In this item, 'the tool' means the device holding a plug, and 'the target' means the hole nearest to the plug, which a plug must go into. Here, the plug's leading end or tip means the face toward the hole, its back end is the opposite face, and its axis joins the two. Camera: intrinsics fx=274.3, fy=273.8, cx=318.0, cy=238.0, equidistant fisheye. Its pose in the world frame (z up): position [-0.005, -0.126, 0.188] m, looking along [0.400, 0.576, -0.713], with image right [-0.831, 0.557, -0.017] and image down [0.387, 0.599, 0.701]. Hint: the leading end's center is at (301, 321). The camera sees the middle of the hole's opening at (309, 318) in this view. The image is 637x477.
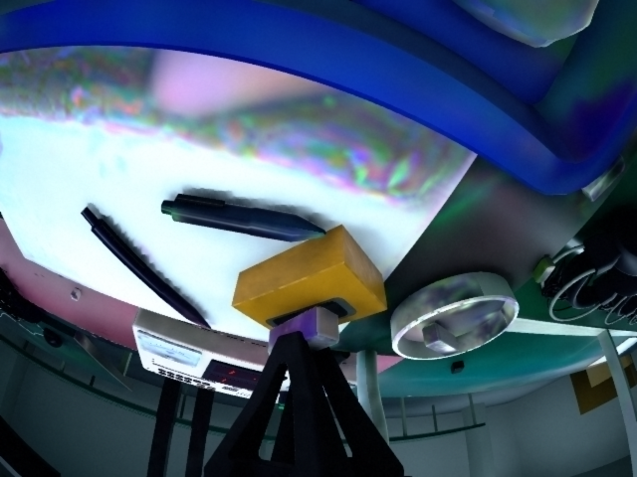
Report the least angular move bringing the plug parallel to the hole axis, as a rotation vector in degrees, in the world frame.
[3, 1, 0]

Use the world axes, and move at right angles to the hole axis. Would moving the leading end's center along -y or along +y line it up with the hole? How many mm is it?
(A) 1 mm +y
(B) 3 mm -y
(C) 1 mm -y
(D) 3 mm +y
D

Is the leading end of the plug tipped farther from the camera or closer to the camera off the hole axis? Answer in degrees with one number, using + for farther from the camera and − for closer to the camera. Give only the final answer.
-1

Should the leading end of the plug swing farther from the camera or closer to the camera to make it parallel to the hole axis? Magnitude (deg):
farther, 1 degree

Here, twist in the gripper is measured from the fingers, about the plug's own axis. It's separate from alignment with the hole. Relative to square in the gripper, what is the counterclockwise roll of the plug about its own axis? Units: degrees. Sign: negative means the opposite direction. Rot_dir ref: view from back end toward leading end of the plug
7

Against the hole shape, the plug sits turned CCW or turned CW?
CCW

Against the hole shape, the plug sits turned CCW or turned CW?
CCW

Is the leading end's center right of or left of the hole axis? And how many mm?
left, 4 mm

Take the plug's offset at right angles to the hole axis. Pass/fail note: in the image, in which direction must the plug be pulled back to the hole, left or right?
Right

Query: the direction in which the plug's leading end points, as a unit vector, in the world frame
[0.02, -0.05, -1.00]

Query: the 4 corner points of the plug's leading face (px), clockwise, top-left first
(268, 327), (317, 302), (338, 312), (288, 335)

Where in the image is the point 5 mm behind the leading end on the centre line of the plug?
(301, 330)

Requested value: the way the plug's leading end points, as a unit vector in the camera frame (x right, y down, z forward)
[-0.03, -0.72, 0.69]

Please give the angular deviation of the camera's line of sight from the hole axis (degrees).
61 degrees

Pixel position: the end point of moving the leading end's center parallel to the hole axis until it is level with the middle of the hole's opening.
(302, 317)

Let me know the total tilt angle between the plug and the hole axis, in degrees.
3 degrees
